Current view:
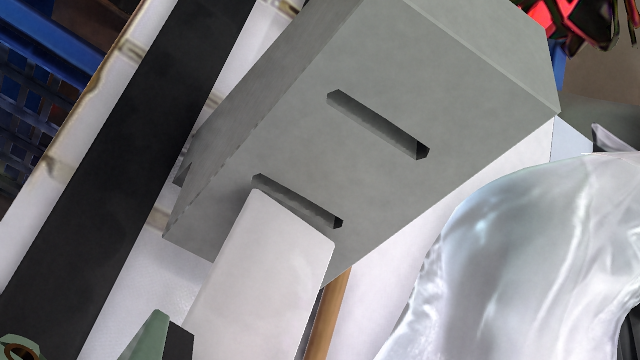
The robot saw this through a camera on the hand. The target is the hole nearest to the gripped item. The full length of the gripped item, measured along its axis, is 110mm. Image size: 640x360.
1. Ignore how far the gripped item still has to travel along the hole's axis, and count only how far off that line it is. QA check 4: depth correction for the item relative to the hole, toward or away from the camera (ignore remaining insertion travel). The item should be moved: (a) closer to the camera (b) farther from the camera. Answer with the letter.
a

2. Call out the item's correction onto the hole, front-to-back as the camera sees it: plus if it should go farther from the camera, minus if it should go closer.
-2.7 mm

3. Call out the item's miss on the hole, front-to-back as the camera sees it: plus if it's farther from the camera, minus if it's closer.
+2.7 mm

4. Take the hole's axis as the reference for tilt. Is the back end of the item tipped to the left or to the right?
left

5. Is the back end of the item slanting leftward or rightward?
It slants leftward.

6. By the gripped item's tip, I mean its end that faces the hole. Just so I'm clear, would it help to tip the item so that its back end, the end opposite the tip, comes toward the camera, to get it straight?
Yes

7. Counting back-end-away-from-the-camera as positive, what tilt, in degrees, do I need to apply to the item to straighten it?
-2 degrees

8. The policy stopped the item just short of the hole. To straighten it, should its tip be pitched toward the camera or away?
Its tip should be pitched away from the camera.
